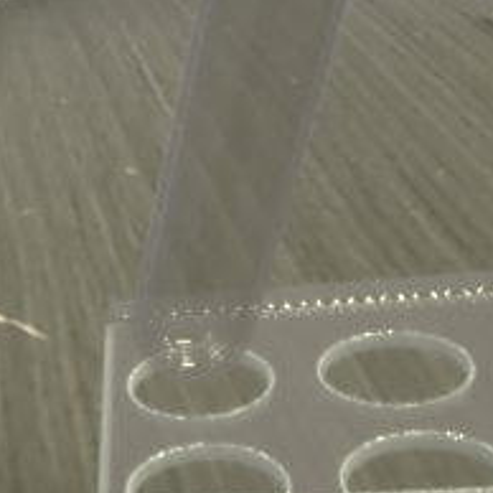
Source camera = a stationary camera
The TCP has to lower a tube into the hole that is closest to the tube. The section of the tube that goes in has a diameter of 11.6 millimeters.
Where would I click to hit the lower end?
(180, 369)
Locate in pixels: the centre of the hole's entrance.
(199, 379)
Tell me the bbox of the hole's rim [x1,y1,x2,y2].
[131, 345, 269, 414]
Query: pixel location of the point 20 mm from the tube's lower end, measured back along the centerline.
(223, 197)
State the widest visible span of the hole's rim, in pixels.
138
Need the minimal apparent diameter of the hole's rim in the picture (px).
69
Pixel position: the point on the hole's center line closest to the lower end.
(197, 355)
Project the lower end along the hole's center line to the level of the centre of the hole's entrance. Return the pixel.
(181, 393)
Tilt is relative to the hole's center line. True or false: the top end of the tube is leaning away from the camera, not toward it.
False
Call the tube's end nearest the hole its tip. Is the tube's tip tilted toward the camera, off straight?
No.
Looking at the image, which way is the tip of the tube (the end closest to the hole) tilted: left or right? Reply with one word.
left
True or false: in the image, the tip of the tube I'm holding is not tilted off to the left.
False
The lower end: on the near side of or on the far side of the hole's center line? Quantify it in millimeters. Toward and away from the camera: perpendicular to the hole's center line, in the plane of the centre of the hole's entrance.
2.5 mm to the near side
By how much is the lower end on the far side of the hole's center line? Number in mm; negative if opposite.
-2.5
